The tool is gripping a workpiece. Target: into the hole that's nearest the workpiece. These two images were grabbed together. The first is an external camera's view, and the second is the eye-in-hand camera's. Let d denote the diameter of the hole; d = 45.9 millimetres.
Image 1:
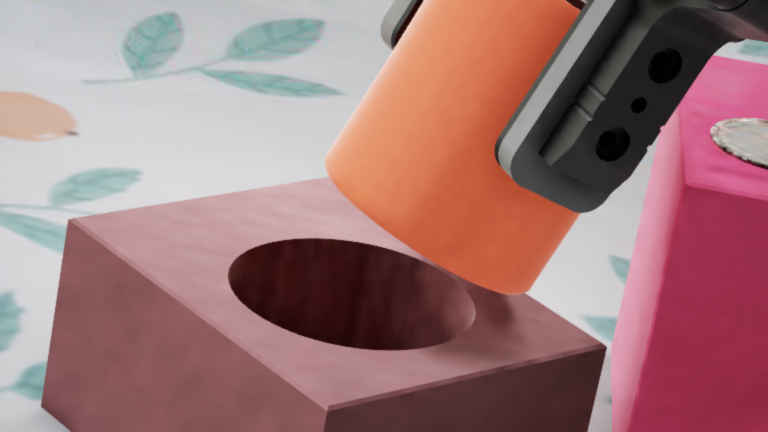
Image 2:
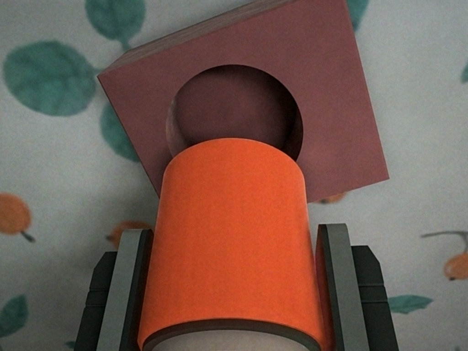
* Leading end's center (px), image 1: (424, 227)
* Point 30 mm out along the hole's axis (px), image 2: (231, 176)
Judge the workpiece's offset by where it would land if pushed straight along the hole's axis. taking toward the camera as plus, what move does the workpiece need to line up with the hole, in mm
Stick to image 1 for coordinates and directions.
+5.0 mm
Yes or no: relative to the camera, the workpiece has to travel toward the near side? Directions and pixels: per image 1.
Yes
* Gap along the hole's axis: 13.1 mm
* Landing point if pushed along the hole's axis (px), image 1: (411, 292)
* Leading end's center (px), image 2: (234, 185)
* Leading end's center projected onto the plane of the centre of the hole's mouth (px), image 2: (235, 167)
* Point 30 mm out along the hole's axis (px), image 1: (380, 141)
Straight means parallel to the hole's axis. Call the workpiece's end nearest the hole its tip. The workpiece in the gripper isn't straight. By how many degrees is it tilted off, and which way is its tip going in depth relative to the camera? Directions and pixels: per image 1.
11°, tip toward the camera
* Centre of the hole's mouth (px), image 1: (352, 292)
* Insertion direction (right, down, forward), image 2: [0.03, -0.45, 0.89]
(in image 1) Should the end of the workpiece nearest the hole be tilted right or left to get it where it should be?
right
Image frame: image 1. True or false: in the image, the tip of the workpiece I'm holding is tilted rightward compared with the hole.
False
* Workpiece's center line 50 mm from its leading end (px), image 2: (230, 349)
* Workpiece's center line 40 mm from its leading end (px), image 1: (545, 45)
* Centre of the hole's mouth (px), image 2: (234, 134)
